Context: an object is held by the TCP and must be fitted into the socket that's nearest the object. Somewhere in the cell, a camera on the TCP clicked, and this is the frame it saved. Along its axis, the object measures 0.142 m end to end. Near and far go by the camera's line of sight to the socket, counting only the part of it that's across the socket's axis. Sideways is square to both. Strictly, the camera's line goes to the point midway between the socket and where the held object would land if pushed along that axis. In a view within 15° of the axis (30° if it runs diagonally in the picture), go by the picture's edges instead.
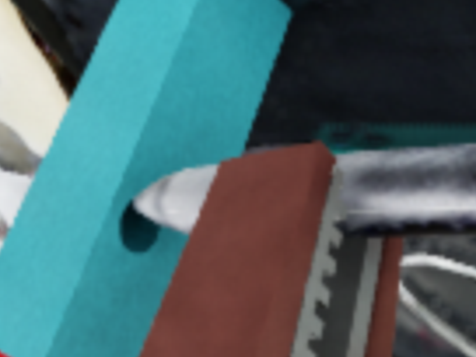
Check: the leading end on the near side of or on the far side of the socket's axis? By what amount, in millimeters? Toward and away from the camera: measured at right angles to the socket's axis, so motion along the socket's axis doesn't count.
4.4 mm to the near side
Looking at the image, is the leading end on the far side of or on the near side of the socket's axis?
Near side
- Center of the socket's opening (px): (141, 223)
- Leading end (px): (136, 203)
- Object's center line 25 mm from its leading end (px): (229, 198)
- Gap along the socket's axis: 2.7 mm
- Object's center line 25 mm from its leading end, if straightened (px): (231, 223)
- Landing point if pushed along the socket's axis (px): (127, 201)
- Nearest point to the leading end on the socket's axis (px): (149, 225)
